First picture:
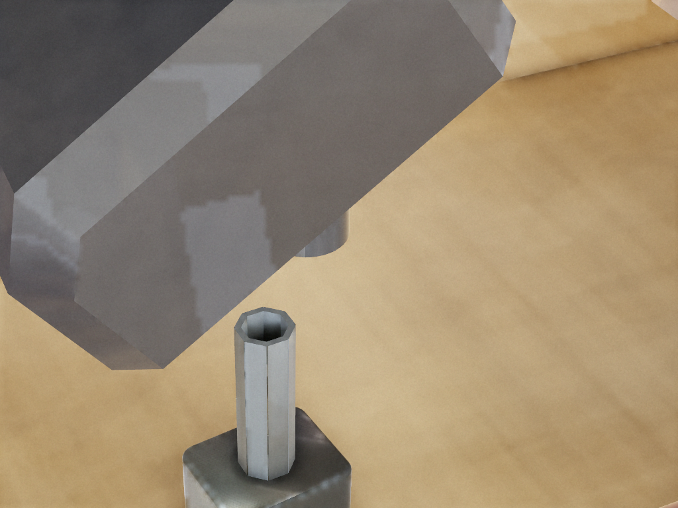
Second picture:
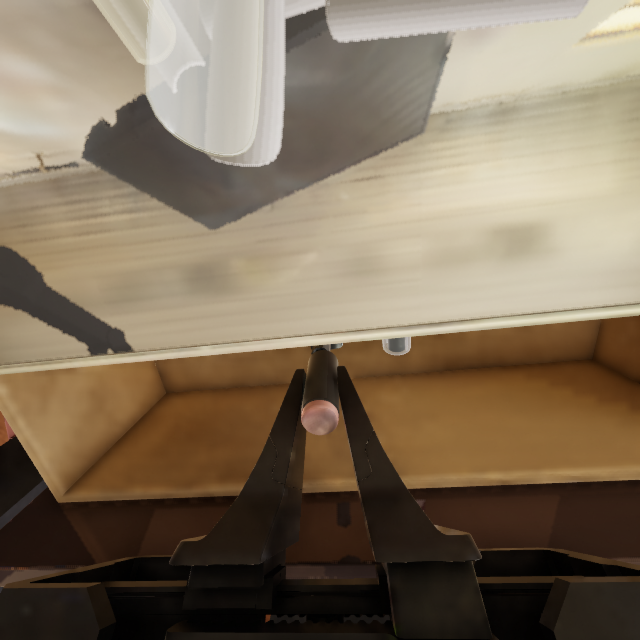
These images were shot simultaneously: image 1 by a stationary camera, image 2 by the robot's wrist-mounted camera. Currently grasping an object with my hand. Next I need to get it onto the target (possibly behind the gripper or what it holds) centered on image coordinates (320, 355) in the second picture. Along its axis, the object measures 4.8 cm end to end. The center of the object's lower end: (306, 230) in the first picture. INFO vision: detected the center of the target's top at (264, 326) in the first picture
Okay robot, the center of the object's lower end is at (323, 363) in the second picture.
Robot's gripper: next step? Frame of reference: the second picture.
Move the object 2 mm left and 8 mm to the far side. Then slide it straight on.
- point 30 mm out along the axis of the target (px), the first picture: (263, 209)
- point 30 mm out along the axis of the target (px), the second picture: (317, 380)
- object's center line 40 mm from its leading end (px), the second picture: (320, 410)
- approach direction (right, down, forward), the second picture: [0.06, -0.33, 0.94]
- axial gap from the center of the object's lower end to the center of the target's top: 25 mm
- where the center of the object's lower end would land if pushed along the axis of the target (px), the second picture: (324, 344)
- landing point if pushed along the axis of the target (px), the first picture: (305, 327)
